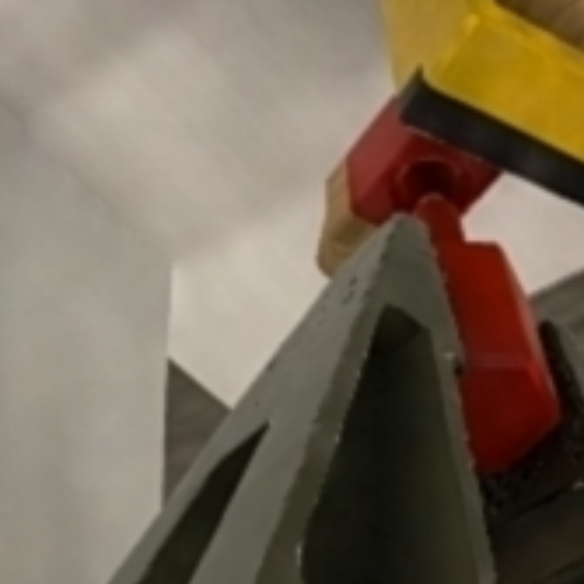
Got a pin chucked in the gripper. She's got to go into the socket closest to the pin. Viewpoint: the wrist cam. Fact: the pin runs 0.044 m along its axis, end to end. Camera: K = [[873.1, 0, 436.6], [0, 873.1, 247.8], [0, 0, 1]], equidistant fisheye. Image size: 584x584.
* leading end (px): (431, 202)
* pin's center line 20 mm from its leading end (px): (447, 285)
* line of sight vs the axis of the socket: 39°
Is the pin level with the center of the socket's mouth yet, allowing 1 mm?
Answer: no
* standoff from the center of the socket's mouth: 6.3 mm
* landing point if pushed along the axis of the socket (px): (426, 175)
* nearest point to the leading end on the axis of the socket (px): (435, 217)
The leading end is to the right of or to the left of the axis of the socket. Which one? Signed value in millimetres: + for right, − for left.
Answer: -0.2
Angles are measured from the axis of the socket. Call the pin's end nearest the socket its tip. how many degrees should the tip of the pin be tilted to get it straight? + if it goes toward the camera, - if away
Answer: +8°
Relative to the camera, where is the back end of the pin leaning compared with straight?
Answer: Toward the camera
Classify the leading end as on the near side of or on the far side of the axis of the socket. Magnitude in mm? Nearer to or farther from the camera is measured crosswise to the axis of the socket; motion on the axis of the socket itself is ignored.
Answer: 2.8 mm to the near side
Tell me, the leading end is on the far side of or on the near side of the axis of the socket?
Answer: near side
